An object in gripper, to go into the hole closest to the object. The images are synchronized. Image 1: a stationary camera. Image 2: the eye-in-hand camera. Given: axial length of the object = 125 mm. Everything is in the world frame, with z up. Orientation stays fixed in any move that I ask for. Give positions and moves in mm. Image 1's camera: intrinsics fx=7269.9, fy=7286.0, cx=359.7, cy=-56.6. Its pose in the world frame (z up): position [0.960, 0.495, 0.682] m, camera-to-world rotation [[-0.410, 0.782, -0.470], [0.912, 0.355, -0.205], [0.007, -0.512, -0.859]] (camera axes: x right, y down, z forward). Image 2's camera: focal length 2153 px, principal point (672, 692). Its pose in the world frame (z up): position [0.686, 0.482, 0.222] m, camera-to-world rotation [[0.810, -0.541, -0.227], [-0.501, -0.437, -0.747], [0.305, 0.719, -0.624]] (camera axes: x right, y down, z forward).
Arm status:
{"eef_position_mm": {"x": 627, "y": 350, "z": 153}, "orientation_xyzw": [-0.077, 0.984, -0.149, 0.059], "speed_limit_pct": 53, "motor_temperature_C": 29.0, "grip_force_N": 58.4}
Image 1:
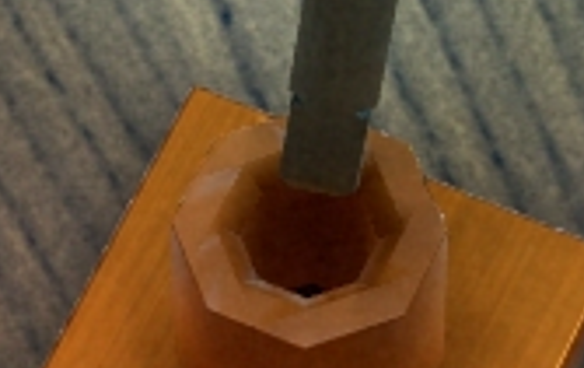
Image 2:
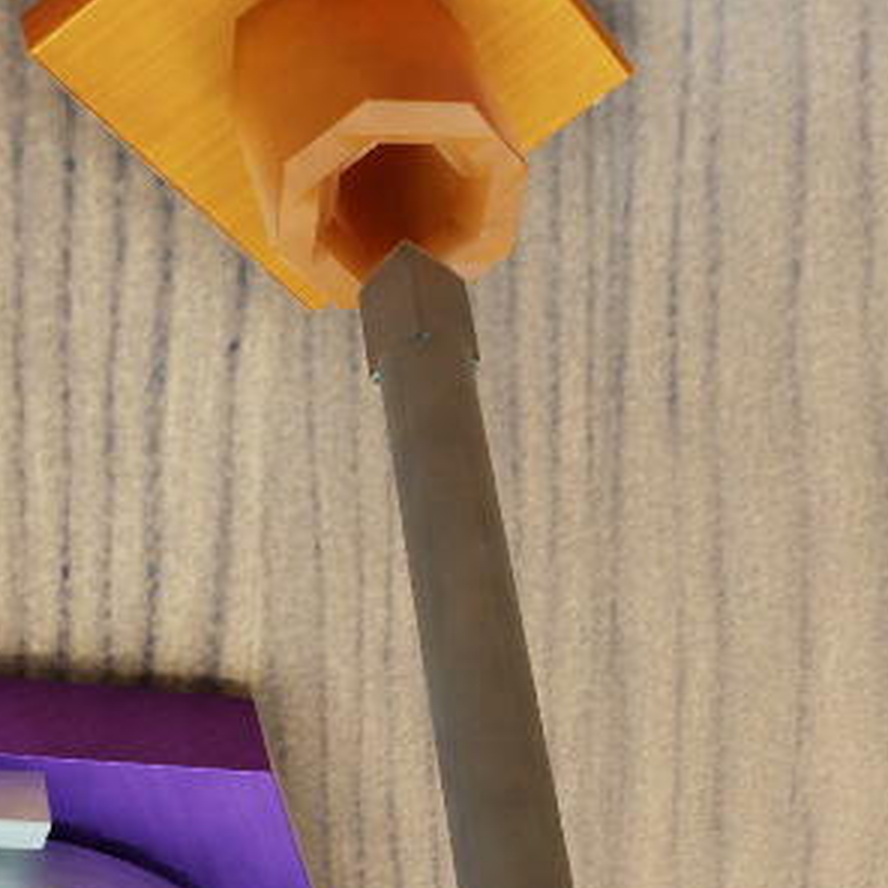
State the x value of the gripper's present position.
627 mm

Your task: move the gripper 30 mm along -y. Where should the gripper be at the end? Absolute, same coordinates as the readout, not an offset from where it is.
{"x": 627, "y": 320, "z": 153}

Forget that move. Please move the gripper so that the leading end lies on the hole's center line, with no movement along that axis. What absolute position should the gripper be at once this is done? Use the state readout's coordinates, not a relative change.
{"x": 629, "y": 349, "z": 153}
